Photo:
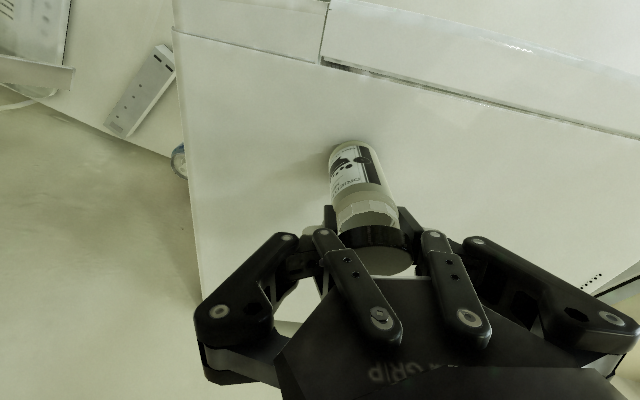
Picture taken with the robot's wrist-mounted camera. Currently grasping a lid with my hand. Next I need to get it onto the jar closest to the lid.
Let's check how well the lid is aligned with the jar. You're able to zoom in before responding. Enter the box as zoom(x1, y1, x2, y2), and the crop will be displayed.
zoom(300, 160, 440, 300)
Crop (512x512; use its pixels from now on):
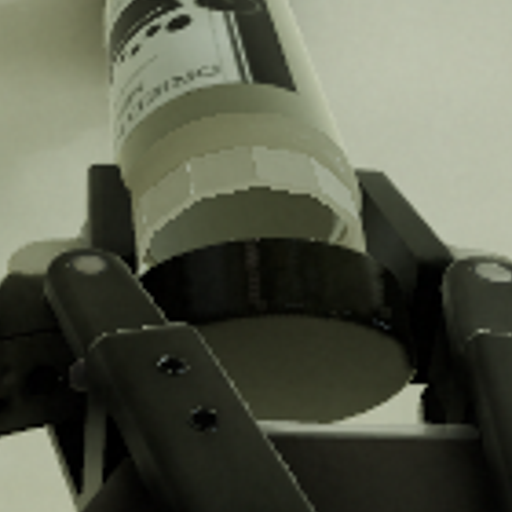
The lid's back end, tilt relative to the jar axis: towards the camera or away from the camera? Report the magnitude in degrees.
14° away
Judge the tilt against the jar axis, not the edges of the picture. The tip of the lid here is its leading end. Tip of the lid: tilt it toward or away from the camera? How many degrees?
Away, 14°
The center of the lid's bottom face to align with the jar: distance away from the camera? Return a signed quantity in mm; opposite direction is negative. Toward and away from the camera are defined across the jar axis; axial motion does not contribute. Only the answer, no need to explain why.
-2.7
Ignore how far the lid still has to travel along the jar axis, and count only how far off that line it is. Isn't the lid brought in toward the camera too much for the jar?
No
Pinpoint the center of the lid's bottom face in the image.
[256, 311]
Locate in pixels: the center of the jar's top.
[248, 271]
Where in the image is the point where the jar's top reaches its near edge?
[229, 183]
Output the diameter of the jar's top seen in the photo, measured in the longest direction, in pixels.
237
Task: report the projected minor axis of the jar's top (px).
165
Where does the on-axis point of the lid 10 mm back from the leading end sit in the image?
[263, 370]
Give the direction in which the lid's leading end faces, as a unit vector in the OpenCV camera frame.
[0.02, -0.79, 0.61]
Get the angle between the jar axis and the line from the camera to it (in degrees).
46
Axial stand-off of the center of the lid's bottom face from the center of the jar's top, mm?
6.2 mm
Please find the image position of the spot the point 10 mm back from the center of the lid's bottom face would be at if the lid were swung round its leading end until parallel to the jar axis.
[267, 360]
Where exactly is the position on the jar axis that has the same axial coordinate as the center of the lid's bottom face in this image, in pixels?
[254, 299]
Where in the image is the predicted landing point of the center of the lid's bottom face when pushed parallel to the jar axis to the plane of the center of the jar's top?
[250, 283]
